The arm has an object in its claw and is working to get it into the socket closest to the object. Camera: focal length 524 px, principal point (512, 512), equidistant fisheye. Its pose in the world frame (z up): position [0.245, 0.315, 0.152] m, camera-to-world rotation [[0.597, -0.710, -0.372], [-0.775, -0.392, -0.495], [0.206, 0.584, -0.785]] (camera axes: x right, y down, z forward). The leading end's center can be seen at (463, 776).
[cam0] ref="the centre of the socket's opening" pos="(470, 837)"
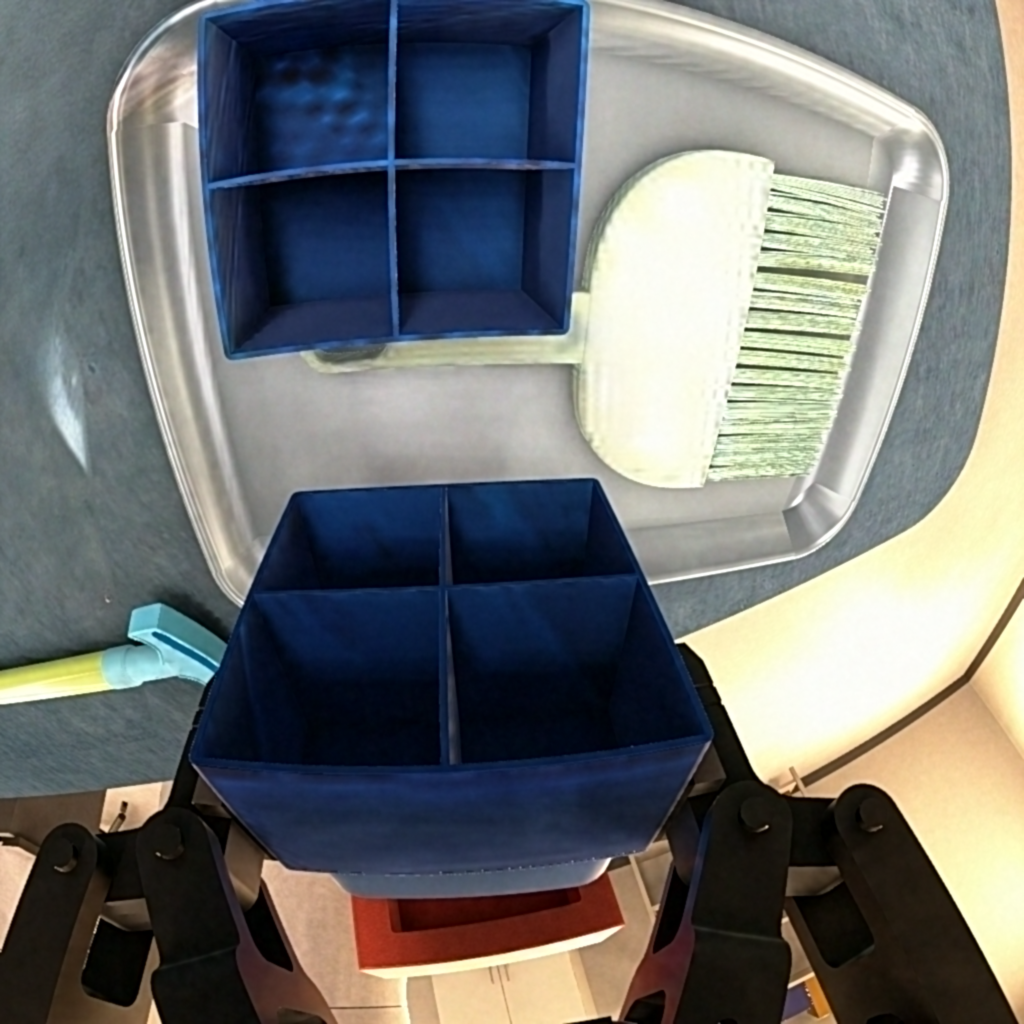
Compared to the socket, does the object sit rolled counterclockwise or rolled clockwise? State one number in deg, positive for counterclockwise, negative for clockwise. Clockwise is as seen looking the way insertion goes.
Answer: -6

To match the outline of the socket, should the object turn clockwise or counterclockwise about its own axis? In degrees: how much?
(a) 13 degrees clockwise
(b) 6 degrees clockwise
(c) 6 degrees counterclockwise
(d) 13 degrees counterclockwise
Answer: c

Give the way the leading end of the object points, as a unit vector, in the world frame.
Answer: [-0.81, -0.59, 0.06]

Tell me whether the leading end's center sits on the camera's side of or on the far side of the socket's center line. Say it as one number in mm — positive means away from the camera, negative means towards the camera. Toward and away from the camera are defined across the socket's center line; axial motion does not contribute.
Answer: -8.6

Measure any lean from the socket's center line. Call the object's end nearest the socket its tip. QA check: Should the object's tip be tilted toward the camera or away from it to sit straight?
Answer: The tip should be tilted 4° away from the camera.

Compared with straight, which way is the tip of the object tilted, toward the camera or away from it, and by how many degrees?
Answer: Toward the camera, 4°

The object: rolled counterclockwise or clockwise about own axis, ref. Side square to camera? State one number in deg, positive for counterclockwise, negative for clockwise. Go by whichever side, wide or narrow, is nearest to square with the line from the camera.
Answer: -4

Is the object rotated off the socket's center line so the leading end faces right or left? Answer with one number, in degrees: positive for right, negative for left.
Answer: 0

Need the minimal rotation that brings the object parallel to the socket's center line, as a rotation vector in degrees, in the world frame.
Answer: [2, -3, 0]

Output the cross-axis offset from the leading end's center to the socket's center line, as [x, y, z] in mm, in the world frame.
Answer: [0.0, -0.1, -8.6]
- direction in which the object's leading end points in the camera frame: [-0.01, 0.84, 0.54]
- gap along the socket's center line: 73.9 mm
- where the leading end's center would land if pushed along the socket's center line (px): (474, 859)
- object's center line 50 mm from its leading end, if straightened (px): (449, 644)
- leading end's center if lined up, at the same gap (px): (458, 745)
